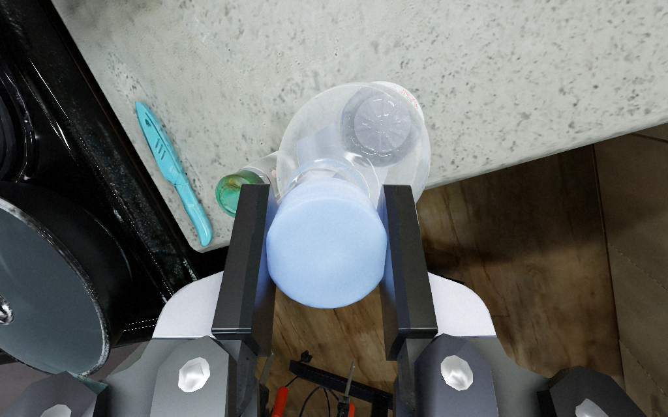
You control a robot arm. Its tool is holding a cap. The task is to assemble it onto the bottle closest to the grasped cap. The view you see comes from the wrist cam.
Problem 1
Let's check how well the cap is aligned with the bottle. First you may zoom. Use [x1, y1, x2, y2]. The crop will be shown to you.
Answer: [280, 100, 500, 320]
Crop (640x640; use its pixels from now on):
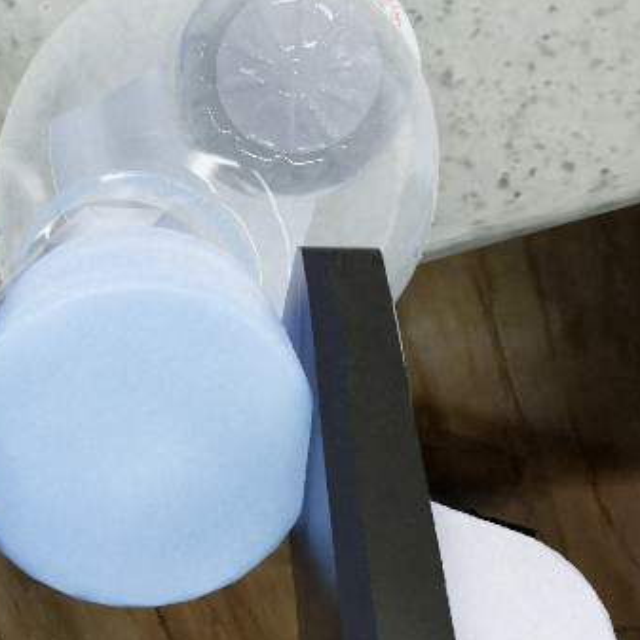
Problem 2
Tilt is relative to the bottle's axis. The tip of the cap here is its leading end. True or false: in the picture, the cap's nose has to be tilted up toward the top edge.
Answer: True
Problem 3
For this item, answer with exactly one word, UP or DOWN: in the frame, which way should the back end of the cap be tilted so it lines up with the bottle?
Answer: DOWN
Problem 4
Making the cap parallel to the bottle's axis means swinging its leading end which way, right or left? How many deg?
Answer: Right, 14.4°
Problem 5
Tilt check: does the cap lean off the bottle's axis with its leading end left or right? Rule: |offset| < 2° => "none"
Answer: Left
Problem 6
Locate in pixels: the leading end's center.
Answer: (137, 373)
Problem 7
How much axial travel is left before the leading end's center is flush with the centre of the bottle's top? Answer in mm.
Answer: 4.9 mm
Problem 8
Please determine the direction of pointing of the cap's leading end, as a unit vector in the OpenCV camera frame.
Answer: [-0.02, -0.29, 0.96]
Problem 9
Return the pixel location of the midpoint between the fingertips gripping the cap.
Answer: (140, 306)
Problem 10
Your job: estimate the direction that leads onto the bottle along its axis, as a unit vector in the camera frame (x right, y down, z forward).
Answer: [0.23, -0.37, 0.90]
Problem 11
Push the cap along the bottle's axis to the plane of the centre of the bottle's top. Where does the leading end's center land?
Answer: (149, 353)
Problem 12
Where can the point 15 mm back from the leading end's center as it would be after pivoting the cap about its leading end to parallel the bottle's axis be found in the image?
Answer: (93, 448)
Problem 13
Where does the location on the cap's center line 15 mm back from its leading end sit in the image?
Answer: (138, 437)
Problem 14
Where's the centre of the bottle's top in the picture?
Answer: (92, 348)
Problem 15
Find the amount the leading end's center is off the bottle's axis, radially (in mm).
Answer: 6.2 mm
